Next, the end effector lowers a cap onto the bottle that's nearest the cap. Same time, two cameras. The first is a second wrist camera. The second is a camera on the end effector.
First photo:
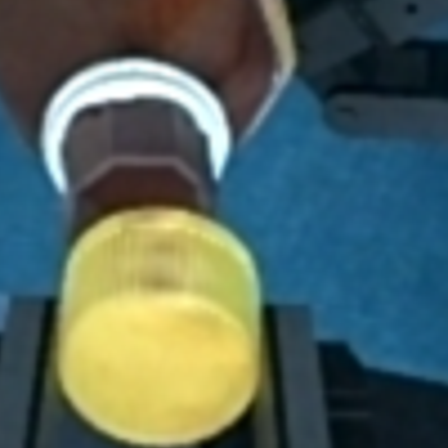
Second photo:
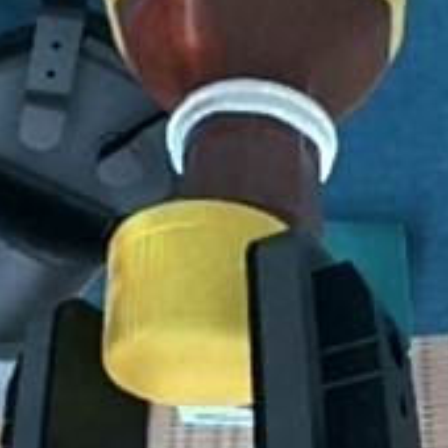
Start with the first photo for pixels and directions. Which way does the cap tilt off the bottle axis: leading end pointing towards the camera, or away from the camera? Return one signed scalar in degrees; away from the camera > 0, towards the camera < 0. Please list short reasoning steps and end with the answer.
If it were straight, the cap would be seen about 41° from end-on
It's seen about 40° from end-on
Its tail end leans 41 - 40 = 1° towards the camera, so its leading end points away from the camera
Answer: 1

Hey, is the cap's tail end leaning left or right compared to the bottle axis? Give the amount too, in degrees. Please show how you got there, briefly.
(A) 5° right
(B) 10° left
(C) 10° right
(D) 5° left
Leading end at (158, 288)
10 mm back along its center line: (156, 332)
If it were straight, that would be at (162, 333)
The difference has a component of 5.9 px left
At about 6.96 px/mm, that's 5.9 / 6.96 = 0.8 mm
Its tail end leans asin(0.8 / 10) = 5° that way, so its leading end points right
Answer: D

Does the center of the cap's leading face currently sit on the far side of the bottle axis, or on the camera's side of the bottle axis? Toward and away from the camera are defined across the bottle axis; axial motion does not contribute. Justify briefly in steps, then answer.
The first photo: leading end at (158, 288), bottle at (140, 218)
The second photo: leading end at (207, 255), bottle at (247, 239)
Let g be the gap along the axis, d the offset away from the first photo's camera, and s the offset to the right in the first photo
s ≈ 1.7 mm
In the first photo it looks 10.6 mm out along the axis: 0.61 g + 0.79 d - 0.01 s = 10.6
In the second photo it looks 2.7 mm out along the axis: 0.85 g - 0.44 d + 0.3 s = 2.7
Solving: g = 6.8 mm, d = 8.2 mm
Answer: Far side

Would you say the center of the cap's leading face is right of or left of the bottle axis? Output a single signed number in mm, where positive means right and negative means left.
1.7
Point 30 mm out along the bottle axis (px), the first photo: (151, 357)
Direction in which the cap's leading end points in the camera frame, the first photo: [0.02, -0.65, 0.76]
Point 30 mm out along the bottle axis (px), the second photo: (236, 414)
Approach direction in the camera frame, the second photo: [0.09, -0.84, 0.53]
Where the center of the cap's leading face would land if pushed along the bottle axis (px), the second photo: (210, 217)
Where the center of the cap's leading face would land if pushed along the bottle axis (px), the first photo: (155, 258)

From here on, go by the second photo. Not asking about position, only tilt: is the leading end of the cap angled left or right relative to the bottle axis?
Left

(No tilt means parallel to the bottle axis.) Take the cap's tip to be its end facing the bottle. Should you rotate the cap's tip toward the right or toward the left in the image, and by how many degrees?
Toward the right, 5°

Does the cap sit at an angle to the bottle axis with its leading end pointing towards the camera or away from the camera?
Away
